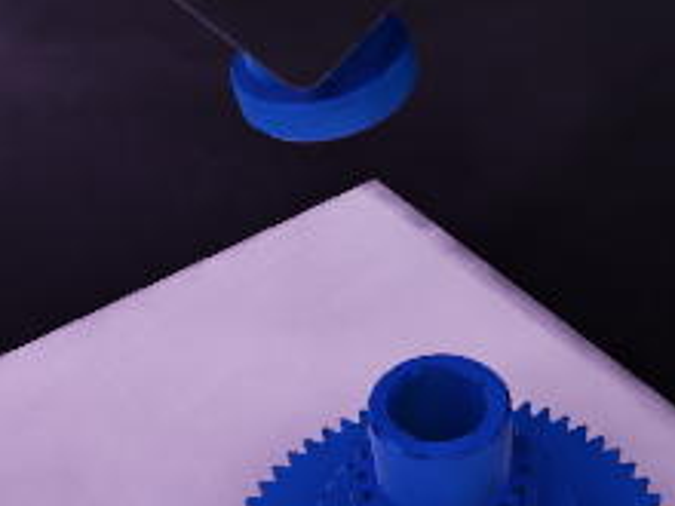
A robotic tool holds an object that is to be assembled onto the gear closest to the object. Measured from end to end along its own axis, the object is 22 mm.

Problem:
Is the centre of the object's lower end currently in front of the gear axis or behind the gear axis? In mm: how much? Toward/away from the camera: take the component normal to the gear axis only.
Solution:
Behind, 6.8 mm
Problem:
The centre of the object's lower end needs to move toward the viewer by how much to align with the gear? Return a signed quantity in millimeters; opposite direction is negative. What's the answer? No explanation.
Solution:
6.8
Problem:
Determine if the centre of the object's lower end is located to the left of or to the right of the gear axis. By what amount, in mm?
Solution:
Left, 6.6 mm
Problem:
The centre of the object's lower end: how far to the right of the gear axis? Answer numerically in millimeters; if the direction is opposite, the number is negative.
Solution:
-6.6
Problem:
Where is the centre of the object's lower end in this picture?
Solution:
(330, 89)
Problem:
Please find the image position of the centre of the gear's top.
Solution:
(439, 401)
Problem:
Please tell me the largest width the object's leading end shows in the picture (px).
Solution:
180 px
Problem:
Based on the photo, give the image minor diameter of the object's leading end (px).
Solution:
98 px
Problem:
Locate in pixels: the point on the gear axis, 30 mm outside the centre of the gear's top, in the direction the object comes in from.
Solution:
(421, 141)
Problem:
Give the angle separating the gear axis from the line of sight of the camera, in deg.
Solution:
42°
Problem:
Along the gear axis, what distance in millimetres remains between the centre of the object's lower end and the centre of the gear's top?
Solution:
31.1 mm
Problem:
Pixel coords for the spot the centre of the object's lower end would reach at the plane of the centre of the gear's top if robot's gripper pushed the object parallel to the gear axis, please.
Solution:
(371, 362)
